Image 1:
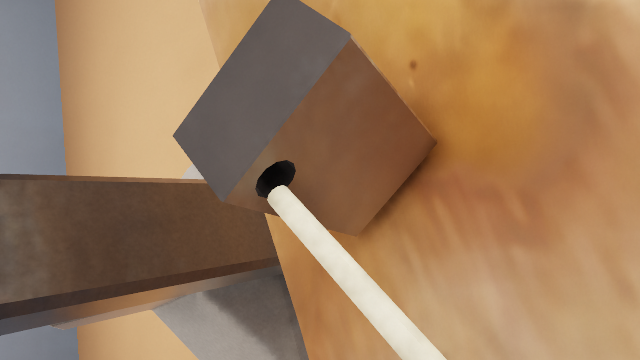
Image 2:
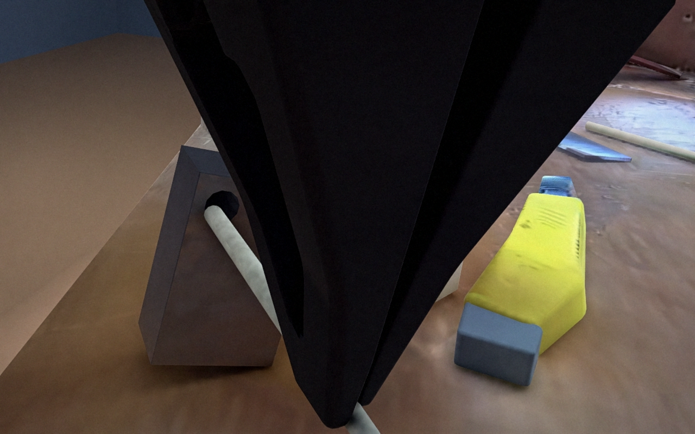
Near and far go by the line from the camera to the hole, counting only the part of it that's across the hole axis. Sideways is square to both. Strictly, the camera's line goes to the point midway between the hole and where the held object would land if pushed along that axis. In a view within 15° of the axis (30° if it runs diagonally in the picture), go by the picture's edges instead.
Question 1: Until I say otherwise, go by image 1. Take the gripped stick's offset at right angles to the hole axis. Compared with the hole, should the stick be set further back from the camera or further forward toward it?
Further forward
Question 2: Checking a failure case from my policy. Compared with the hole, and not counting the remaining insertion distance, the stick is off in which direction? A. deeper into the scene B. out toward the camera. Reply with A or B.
A
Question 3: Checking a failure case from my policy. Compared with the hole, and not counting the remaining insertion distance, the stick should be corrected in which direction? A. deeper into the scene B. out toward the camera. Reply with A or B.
B
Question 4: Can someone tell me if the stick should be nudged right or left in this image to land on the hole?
It should be nudged right.
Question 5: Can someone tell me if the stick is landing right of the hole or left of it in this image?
It's landing left of it.
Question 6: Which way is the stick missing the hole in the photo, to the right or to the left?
It's missing it to the left.
